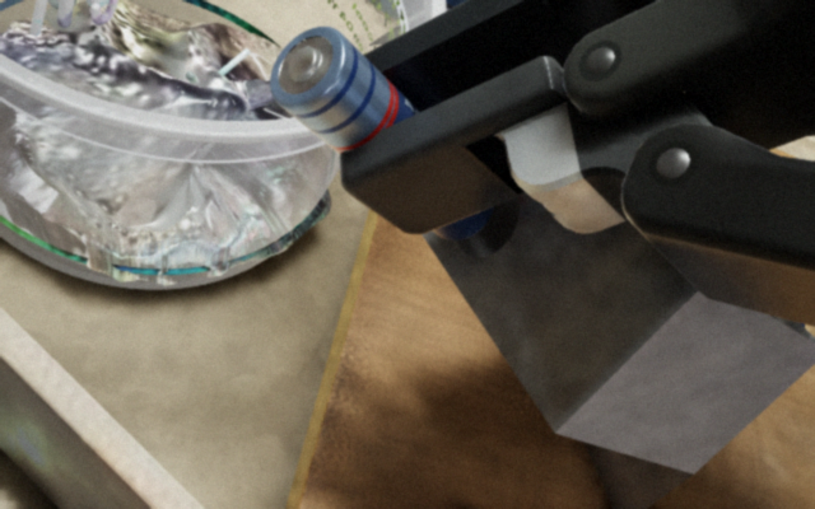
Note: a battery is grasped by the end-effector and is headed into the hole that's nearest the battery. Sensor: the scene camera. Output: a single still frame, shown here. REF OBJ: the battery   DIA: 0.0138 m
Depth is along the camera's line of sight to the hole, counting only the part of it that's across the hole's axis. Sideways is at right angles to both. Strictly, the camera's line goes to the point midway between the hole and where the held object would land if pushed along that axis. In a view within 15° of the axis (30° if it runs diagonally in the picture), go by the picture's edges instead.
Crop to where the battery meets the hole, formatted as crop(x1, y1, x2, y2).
crop(250, 20, 660, 430)
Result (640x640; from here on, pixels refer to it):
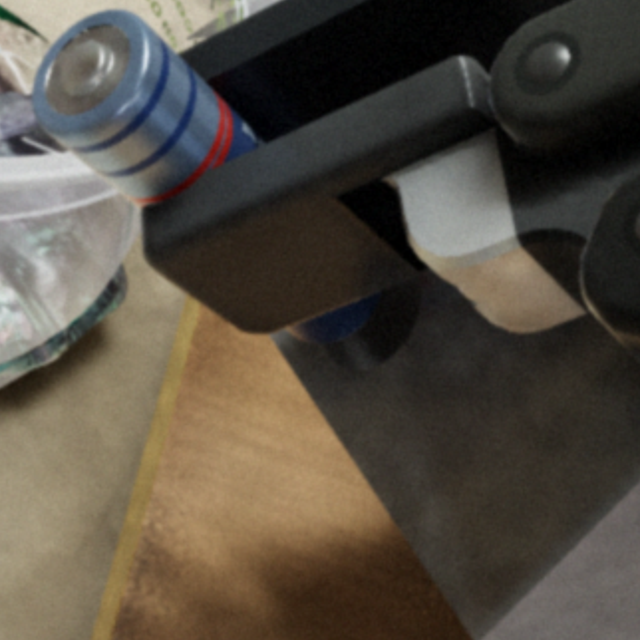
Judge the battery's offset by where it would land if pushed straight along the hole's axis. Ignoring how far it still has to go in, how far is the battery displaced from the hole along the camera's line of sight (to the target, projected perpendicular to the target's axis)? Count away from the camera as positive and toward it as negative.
+4 mm
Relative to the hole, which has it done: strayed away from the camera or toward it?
away
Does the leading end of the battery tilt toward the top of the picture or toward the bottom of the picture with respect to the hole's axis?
Down
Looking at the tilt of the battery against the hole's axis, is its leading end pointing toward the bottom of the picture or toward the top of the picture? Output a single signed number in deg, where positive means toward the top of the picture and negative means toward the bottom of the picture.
-9
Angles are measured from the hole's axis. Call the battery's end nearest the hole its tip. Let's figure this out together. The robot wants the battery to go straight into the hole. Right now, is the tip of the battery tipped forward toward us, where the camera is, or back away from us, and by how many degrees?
Back away from us, 8 degrees.
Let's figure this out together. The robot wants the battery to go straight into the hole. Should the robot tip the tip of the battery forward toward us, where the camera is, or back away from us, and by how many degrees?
Forward toward us, 8 degrees.
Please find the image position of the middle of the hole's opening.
x=369, y=309
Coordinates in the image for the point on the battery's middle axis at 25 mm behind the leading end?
x=223, y=193
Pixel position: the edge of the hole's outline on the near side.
x=411, y=331
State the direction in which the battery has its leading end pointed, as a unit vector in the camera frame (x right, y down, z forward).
[0.51, 0.38, 0.77]
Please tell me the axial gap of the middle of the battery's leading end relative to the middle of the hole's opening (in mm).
2
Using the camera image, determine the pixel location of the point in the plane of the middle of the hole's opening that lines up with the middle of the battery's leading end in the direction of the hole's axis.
x=346, y=299
